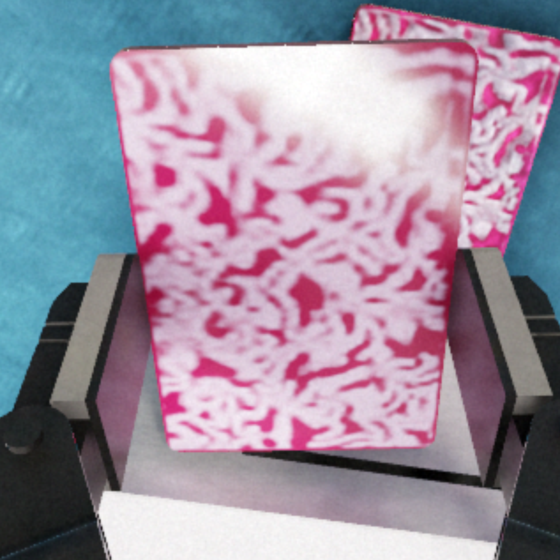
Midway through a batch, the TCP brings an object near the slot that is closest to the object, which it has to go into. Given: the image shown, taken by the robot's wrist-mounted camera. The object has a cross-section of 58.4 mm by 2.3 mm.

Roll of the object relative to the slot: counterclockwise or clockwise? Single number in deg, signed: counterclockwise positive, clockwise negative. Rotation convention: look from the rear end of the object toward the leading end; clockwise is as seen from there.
1

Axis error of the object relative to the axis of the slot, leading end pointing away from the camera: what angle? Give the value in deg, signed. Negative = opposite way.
11

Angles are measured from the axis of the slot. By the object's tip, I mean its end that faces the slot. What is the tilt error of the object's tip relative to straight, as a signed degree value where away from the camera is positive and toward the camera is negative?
+11°

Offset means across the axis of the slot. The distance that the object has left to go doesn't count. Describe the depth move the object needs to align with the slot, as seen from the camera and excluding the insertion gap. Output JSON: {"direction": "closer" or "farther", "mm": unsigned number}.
{"direction": "farther", "mm": 12.5}

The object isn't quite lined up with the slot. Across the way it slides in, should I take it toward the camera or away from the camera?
away

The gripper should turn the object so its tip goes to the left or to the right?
So the tip goes to the left.
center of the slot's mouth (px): (390, 469)
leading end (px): (300, 446)
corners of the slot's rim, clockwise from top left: (265, 446), (510, 481), (514, 491), (265, 456)
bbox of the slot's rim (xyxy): [265, 446, 514, 491]
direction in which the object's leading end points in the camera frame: [0.03, 0.84, 0.54]
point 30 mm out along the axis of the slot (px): (420, 361)
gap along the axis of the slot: 0.84 cm
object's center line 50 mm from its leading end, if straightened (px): (346, 239)
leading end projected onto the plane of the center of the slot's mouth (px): (293, 476)
